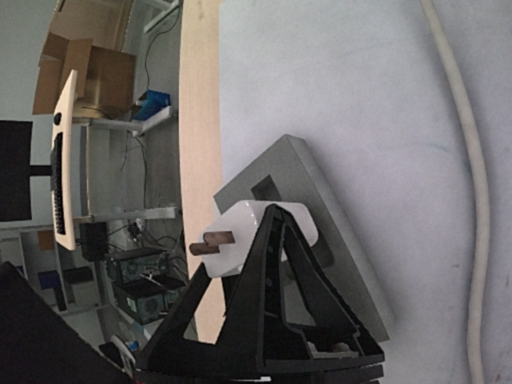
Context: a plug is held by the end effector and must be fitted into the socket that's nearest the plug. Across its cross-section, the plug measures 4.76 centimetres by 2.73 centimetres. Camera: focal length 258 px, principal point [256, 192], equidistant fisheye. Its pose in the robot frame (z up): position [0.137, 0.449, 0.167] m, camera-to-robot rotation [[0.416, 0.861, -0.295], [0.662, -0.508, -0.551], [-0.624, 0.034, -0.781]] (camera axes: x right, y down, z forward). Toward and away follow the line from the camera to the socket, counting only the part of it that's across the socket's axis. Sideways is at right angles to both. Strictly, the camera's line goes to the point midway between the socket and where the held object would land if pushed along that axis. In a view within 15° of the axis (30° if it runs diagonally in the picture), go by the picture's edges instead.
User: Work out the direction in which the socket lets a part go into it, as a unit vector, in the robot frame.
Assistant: [0.00, 0.00, -1.00]
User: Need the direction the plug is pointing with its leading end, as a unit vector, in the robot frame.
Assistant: [0.13, 0.02, -0.99]
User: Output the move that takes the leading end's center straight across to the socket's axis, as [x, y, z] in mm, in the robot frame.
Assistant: [16.1, -2.9, 0.0]
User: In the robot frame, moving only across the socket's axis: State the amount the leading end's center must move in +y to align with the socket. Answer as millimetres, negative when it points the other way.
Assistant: -2.9
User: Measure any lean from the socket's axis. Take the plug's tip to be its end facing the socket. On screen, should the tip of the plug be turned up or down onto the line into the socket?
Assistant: up
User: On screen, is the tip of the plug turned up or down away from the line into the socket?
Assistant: down
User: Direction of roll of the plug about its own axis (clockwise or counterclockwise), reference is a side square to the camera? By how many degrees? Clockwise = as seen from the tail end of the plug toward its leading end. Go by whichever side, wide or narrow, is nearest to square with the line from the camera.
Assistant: Counterclockwise, 20 degrees
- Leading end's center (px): [285, 236]
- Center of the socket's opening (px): [297, 259]
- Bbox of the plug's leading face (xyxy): [257, 204, 319, 265]
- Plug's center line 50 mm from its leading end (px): [223, 242]
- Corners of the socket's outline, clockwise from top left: [263, 253], [317, 223], [338, 264], [279, 289]
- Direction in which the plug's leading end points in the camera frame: [0.69, 0.07, 0.72]
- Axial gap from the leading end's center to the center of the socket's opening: 5.8 mm
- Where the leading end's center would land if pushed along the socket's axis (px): [290, 235]
